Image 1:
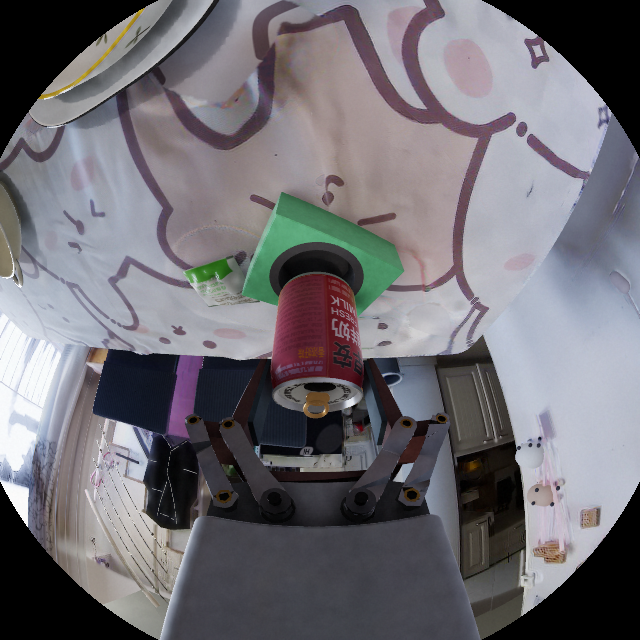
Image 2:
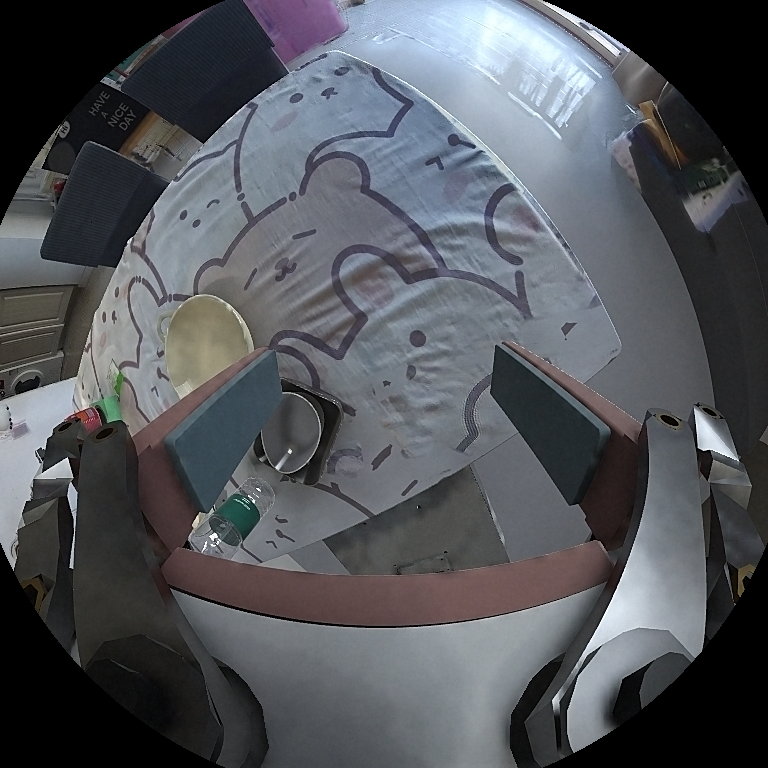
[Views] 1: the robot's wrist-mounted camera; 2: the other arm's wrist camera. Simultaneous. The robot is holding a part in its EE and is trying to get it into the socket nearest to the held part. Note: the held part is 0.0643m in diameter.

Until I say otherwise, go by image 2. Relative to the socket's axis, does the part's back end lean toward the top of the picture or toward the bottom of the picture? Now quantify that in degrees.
Down, 2°

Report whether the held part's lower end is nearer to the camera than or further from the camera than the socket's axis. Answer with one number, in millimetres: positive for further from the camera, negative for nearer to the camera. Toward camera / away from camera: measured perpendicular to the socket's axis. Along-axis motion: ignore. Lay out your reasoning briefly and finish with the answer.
Image 2: leading end at (95, 419), socket at (101, 420)
Image 1: leading end at (316, 299), socket at (316, 280)
Let g be the gap along the axis, d the offset away from image 2's camera, and s the offset downward in image 2
s ≈ -9.2 mm
In image 2 it looks 13.2 mm out along the axis: 0.92 g + 0.38 d = 13.2
In image 1 it looks 0.0 mm across the axis (right is positive): 0.91 d + 0.41 s = 0.0
Solving: g = 12.6 mm, d = 4.1 mm
So: 4.1
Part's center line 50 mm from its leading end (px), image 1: (317, 349)
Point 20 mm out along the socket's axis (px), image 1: (316, 297)
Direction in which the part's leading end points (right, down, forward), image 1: [-0.01, -0.78, 0.62]
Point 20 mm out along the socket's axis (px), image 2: (95, 423)
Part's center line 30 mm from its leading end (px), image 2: (86, 423)
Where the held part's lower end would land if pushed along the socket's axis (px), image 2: (99, 417)
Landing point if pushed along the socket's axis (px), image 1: (316, 288)
